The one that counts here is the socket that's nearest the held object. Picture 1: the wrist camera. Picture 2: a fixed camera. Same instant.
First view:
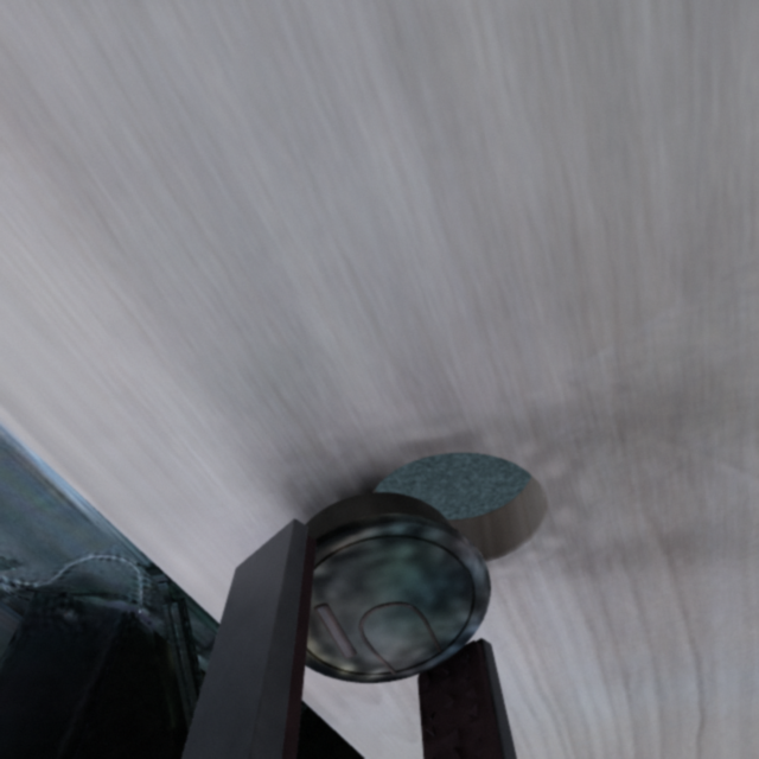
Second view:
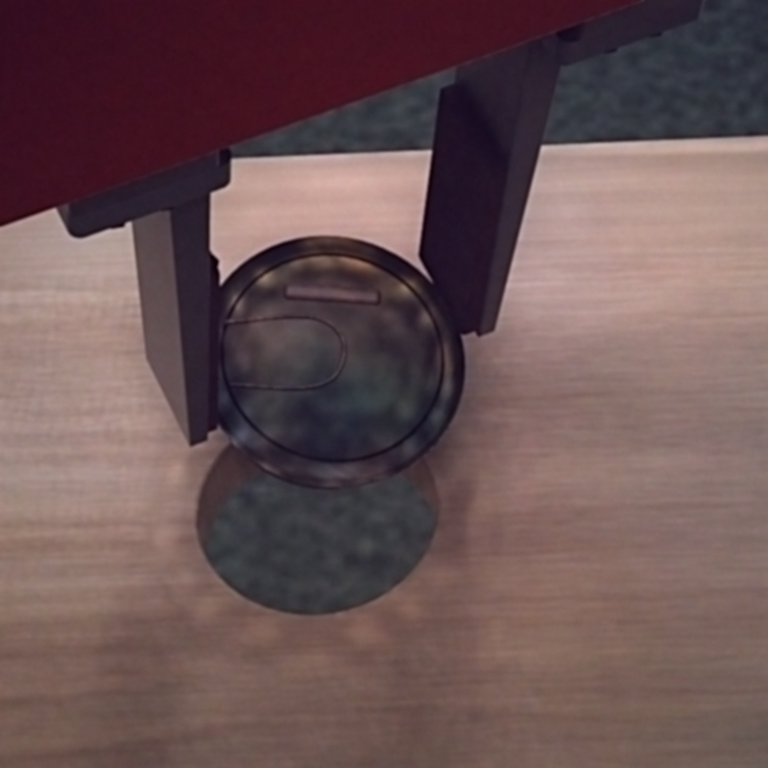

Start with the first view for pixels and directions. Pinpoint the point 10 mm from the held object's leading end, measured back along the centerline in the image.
(379, 593)
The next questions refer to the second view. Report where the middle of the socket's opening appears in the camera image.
(316, 508)
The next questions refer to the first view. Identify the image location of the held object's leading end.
(374, 563)
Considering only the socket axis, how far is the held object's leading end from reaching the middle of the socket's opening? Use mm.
10 mm
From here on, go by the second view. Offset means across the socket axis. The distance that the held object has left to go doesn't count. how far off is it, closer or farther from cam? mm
farther, 21 mm
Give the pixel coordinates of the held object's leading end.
(323, 382)
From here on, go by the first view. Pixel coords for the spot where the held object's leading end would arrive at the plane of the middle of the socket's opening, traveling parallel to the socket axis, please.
(375, 528)
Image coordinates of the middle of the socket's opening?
(455, 515)
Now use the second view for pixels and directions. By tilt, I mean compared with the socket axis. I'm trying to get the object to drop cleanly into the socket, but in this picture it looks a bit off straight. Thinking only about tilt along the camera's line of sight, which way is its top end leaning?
Toward the camera
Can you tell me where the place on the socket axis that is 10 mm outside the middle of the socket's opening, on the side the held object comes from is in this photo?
(312, 479)
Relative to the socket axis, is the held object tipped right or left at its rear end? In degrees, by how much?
9.3 degrees right
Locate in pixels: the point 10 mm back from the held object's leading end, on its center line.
(329, 363)
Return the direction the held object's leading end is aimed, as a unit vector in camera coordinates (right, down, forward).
[-0.13, 0.36, 0.92]
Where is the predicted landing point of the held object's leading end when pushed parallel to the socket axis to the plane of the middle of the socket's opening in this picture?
(328, 413)
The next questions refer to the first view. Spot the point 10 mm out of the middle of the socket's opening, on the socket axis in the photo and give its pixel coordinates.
(459, 549)
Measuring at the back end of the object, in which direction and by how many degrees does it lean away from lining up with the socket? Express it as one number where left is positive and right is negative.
-8.9°
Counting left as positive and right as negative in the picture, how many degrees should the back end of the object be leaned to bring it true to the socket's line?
8.9°
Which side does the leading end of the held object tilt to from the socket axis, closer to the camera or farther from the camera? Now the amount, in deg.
14.7 degrees farther
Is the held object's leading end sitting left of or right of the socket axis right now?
left
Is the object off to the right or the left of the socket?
It's off to the left.
